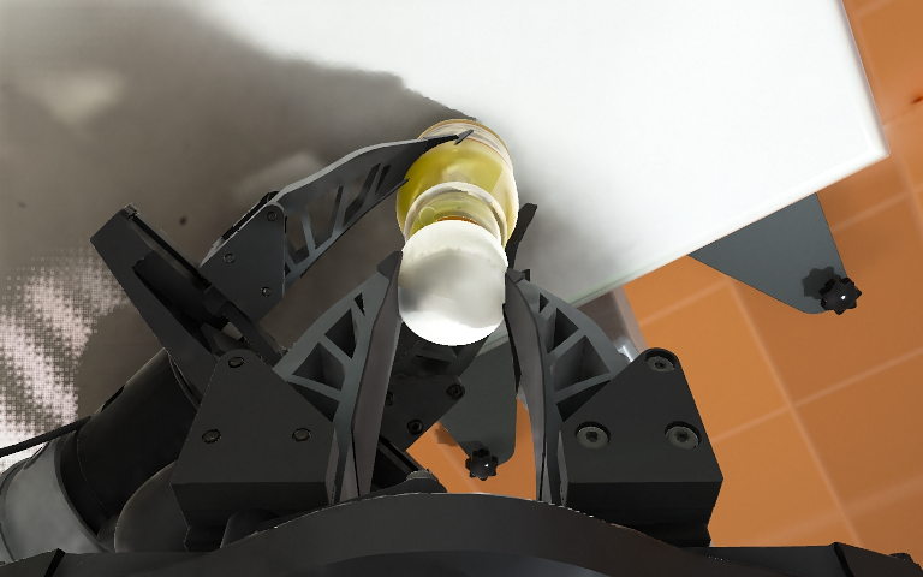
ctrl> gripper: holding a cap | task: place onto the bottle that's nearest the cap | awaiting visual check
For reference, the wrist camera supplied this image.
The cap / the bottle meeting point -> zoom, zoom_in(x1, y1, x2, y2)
zoom_in(390, 200, 550, 360)
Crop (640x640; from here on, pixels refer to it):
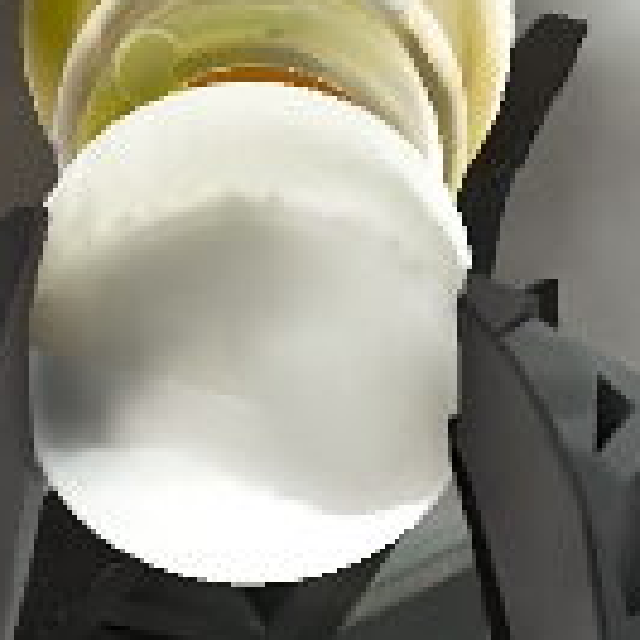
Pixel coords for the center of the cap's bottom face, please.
[250, 280]
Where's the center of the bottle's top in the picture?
[248, 202]
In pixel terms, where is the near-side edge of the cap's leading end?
[263, 79]
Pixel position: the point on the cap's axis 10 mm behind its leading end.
[249, 350]
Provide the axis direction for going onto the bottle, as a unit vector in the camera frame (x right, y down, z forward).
[0.01, -0.45, 0.89]
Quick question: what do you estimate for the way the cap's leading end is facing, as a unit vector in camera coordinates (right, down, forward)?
[0.00, -0.50, 0.86]
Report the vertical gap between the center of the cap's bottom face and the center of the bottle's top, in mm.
7
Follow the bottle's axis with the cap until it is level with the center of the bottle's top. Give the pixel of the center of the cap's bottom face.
[252, 240]
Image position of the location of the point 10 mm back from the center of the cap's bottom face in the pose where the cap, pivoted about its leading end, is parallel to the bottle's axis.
[247, 342]
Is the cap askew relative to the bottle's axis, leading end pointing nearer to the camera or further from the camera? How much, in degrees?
3° nearer
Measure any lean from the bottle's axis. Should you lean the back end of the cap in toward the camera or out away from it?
toward
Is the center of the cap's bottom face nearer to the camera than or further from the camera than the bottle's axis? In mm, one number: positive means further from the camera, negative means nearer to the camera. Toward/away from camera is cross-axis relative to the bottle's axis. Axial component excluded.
3
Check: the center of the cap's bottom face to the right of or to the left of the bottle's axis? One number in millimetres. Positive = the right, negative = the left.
1
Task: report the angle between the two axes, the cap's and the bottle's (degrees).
4
